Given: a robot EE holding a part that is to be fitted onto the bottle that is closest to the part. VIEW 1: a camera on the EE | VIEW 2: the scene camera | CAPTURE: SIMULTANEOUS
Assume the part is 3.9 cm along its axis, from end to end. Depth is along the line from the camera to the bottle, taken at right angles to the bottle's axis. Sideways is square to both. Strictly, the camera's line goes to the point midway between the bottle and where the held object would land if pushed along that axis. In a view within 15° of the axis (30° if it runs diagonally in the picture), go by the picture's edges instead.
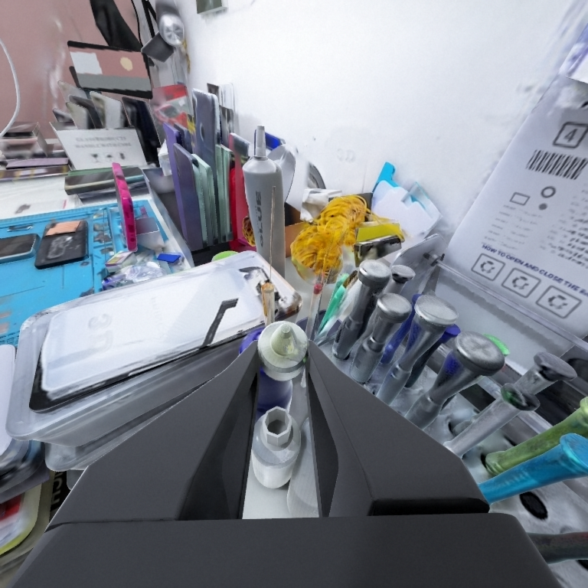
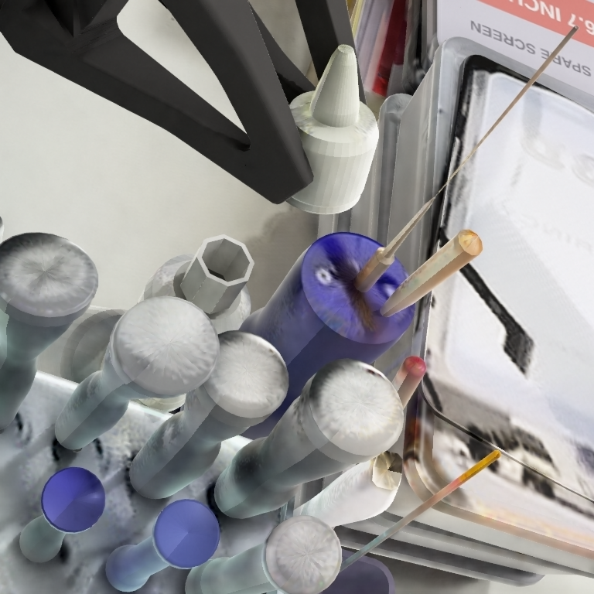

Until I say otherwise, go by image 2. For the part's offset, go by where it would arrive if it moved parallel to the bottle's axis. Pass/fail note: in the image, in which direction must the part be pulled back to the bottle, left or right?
Left
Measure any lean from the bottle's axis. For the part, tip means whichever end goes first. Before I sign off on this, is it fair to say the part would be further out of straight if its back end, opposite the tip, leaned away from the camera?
Yes
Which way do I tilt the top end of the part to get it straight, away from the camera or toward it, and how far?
Toward the camera, 4 degrees
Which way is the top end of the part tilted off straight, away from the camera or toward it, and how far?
Away from the camera, 4 degrees
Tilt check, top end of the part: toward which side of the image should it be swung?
Right
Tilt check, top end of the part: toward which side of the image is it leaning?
Left
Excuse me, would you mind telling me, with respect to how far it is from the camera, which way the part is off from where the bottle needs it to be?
Too near the camera
